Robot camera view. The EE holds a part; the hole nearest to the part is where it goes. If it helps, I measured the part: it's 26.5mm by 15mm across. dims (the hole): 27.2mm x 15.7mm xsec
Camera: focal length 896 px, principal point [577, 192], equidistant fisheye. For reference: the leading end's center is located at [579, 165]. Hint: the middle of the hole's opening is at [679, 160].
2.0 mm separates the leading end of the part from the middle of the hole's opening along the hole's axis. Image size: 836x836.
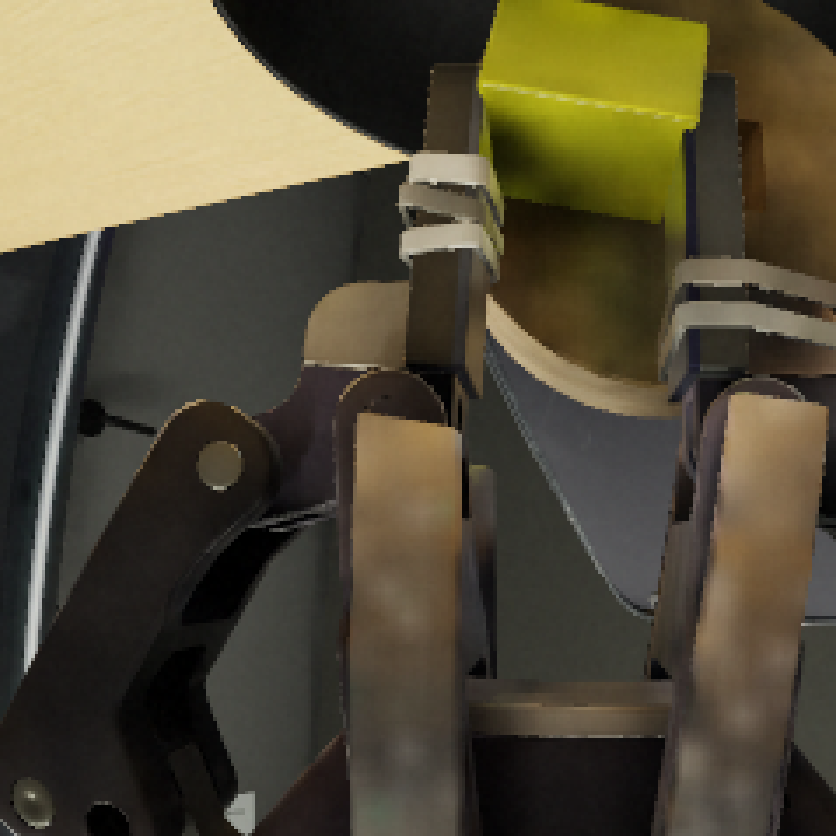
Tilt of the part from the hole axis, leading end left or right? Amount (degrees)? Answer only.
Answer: Right, 1 deg
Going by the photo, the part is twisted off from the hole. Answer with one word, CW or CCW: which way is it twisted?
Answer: CW
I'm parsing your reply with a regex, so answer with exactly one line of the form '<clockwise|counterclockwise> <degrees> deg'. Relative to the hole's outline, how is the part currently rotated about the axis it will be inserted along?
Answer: clockwise 8 deg
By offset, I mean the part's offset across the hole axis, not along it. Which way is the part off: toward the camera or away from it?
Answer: Toward the camera, 6.5 mm.
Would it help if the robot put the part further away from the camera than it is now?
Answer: Yes
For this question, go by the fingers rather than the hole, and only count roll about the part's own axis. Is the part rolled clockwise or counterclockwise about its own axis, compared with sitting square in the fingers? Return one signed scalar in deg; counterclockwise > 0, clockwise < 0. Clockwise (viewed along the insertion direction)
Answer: -8
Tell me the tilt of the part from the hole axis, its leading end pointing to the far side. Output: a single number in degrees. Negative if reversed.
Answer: -2
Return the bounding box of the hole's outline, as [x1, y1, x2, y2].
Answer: [590, 110, 767, 211]
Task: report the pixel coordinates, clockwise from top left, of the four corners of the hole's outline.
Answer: [592, 110], [761, 121], [767, 211], [590, 202]
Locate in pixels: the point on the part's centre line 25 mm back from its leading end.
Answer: [594, 71]
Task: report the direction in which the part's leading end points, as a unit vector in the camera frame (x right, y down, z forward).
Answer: [-0.07, 0.44, 0.90]
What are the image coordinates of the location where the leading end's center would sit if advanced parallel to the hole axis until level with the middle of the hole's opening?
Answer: [578, 171]
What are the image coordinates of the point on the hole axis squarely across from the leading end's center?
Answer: [681, 154]
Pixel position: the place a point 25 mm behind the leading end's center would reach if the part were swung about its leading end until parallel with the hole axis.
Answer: [594, 78]
